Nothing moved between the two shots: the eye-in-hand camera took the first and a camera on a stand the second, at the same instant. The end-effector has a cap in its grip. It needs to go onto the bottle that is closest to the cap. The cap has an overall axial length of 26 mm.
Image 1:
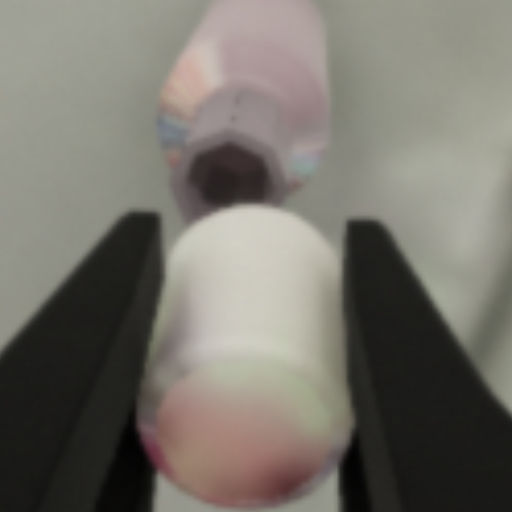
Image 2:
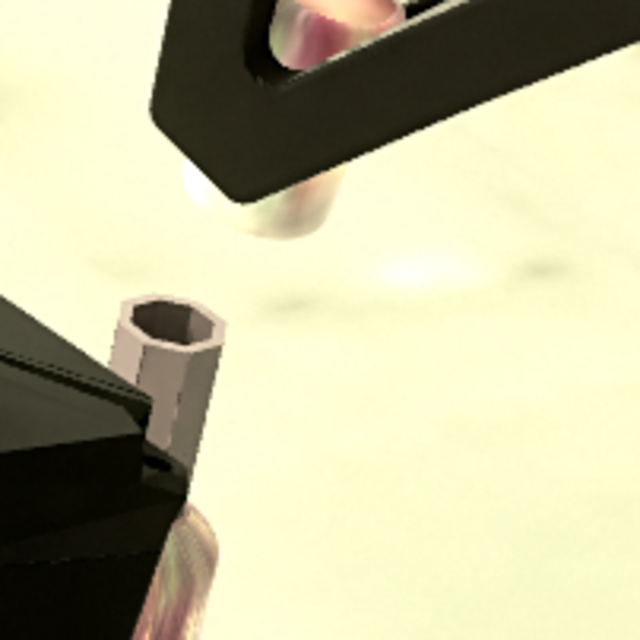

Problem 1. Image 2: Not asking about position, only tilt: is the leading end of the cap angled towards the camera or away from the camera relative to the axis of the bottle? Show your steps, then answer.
If it were straight, the cap would be seen about 63° from end-on
It's seen about 62° from end-on
Its rear end leans 63 - 62 = 1° towards the camera, so its leading end points away from the camera
So: Away
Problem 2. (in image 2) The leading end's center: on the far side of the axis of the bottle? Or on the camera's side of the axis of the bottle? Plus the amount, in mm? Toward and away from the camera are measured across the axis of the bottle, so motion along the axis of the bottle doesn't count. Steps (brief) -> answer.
Image 2: leading end at (252, 200), bottle at (172, 322)
Image 1: leading end at (254, 279), bottle at (229, 187)
Let g be the gap along the axis, d the offset away from image 2's camera, and s the offset to the right in image 2
s ≈ 5.5 mm
In image 2 it looks 14.5 mm out along the axis: 0.88 g + 0.48 d = 14.5
In image 1 it looks 4.2 mm across the axis (right is positive): 0.84 d + 0.55 s = 4.2
Solving: g = 15.7 mm, d = 1.4 mm
So: Far side, 1.4 mm
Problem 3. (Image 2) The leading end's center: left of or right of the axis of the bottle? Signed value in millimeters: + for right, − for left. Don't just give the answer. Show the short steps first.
Leading end at (252, 200), bottle at (172, 322)
Gap along the axis ≈ 15.7 mm
Pushed straight on, it lands at (223, 327)
Its miss has a component of 50.1 px right
Scale that way ≈ 9.04 px/mm
Offset = 50.1 / 9.04 = 5.5 mm
So: 5.5
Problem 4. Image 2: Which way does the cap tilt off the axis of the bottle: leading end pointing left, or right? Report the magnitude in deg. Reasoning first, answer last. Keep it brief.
Leading end at (252, 200)
20 mm back along its center line: (314, 39)
If it were straight, that would be at (292, 30)
The difference has a component of 24.1 px right
At about 9.57 px/mm, that's 24.1 / 9.57 = 2.5 mm
Its rear end leans asin(2.5 / 20) = 7° that way, so its leading end points left
So: Left, 7 degrees
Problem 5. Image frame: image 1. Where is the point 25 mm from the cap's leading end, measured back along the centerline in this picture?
(244, 426)
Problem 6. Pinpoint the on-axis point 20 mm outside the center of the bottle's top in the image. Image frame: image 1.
(215, 246)
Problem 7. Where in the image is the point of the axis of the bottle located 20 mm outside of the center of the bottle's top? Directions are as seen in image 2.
(208, 159)
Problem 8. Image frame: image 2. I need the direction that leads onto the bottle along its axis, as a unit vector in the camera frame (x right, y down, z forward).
[-0.15, 0.77, 0.62]
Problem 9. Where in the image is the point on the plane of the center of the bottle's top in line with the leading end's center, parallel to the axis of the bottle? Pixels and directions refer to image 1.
(260, 229)
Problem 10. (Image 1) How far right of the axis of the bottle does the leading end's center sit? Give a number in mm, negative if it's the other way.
4.0
